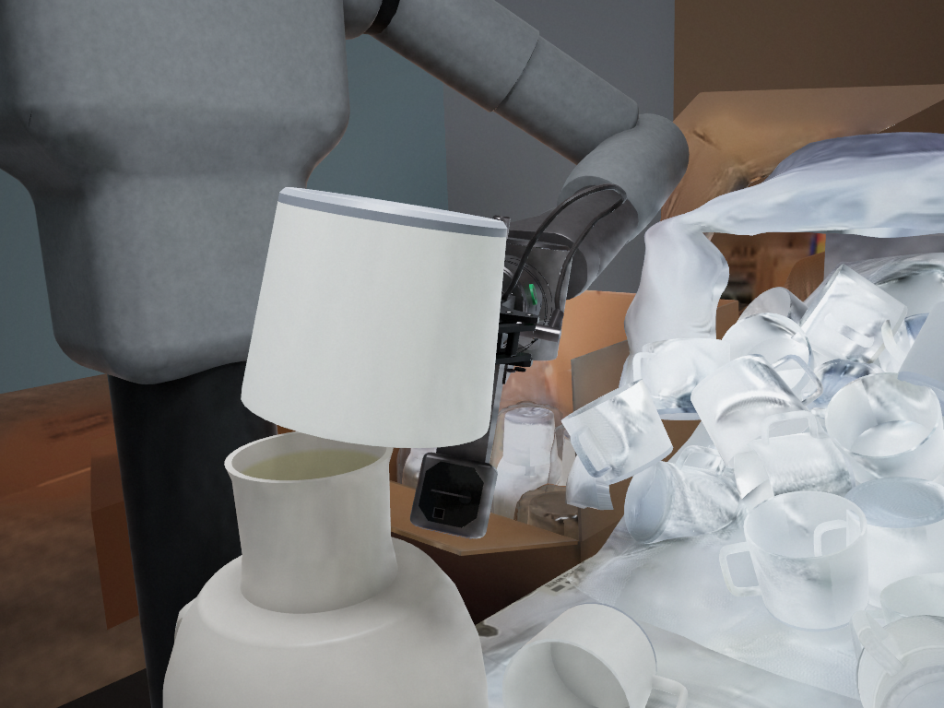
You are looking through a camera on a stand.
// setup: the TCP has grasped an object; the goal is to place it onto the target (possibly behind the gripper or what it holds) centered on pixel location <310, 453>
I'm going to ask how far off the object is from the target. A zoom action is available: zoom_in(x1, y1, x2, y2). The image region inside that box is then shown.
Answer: zoom_in(0, 148, 560, 708)
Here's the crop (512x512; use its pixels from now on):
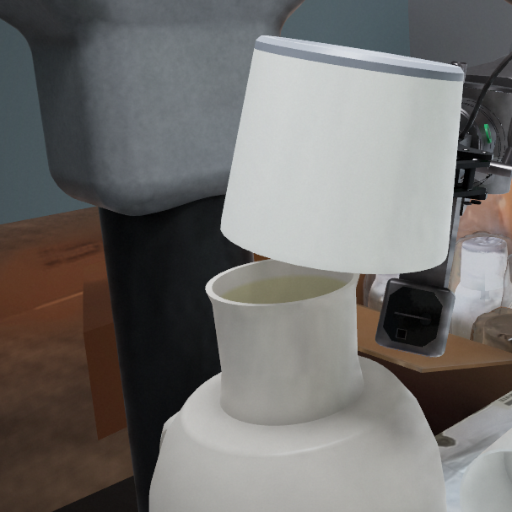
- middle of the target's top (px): [283, 279]
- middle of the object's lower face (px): [336, 237]
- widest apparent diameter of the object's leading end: 228 px
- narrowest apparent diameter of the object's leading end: 60 px
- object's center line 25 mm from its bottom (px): [344, 177]
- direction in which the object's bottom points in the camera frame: [-0.16, 0.97, 0.18]

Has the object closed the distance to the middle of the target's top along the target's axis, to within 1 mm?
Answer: no
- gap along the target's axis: 17 mm
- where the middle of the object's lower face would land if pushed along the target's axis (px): [338, 276]
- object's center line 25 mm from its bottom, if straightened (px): [332, 176]
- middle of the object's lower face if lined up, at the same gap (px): [280, 239]

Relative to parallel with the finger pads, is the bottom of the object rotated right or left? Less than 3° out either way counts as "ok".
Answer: ok

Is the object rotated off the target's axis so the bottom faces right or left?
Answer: left

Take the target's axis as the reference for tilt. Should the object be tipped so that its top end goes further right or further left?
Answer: left
